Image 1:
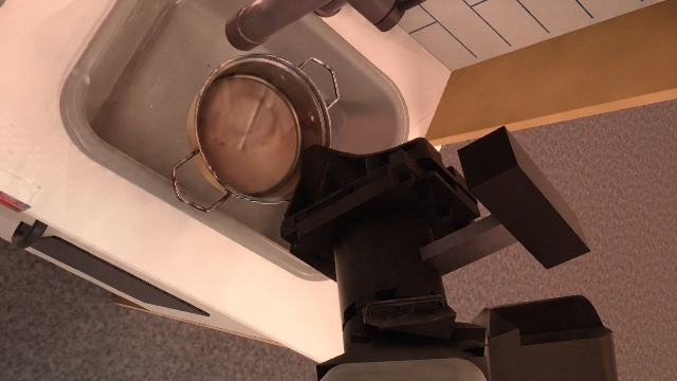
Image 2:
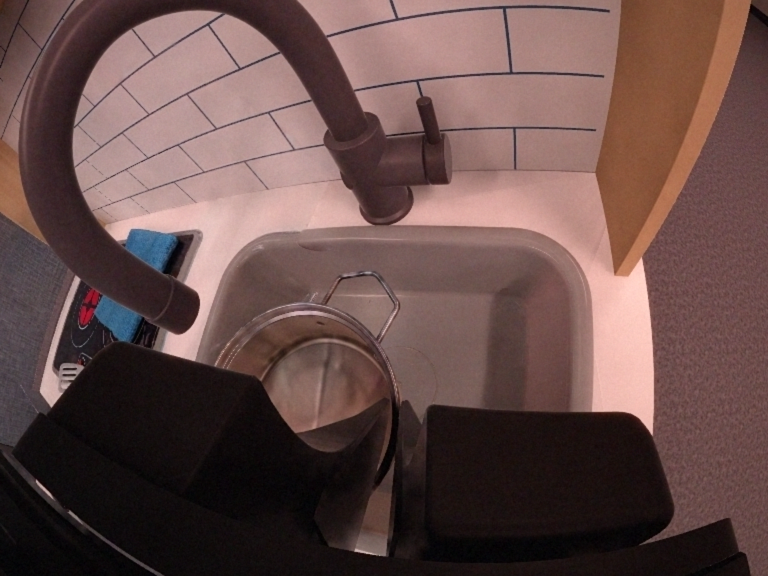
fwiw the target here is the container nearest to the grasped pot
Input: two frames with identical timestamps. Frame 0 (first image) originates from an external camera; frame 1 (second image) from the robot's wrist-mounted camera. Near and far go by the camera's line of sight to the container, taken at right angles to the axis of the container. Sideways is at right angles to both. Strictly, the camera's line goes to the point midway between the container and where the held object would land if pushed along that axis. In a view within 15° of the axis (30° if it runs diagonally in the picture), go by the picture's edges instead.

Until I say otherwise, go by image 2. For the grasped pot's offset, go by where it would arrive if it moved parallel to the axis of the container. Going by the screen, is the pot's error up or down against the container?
The error is down on the screen.

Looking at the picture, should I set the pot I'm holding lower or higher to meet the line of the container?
higher

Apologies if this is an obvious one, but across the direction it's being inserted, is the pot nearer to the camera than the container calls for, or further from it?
further

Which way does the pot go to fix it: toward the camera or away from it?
Toward the camera, 3.6 mm.

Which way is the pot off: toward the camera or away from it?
Away from the camera, 3.6 mm.
